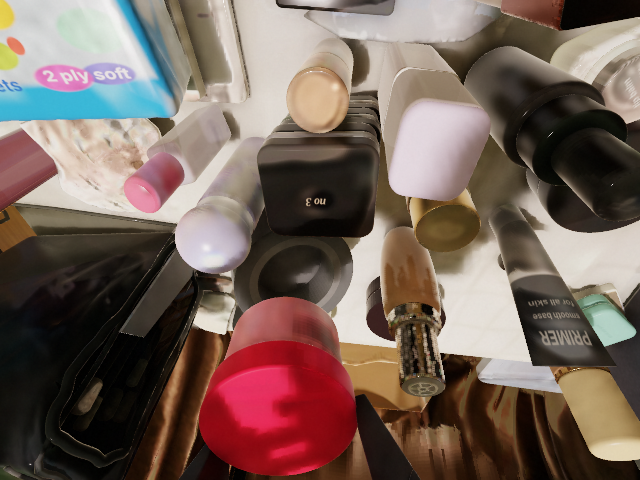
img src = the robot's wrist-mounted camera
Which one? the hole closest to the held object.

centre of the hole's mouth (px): (297, 280)
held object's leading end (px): (286, 339)
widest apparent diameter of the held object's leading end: 105 px
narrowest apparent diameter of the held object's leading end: 83 px
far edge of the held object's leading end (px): (301, 377)
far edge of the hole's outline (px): (308, 308)
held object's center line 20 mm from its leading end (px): (283, 372)
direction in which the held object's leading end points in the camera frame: [-0.05, -0.39, 0.92]
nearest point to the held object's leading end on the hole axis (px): (330, 344)
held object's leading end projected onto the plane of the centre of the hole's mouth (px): (262, 273)
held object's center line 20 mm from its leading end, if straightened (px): (298, 372)

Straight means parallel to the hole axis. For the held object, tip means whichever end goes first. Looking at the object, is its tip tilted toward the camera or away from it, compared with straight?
away

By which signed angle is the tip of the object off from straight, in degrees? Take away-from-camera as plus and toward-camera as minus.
+9°

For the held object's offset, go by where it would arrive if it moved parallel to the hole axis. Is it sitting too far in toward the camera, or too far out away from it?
Too far in toward the camera

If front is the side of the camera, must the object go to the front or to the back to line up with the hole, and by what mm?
To the back, 16.6 mm.

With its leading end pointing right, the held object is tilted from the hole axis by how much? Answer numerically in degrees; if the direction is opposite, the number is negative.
15

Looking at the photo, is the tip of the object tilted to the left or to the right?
To the right.
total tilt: 17°
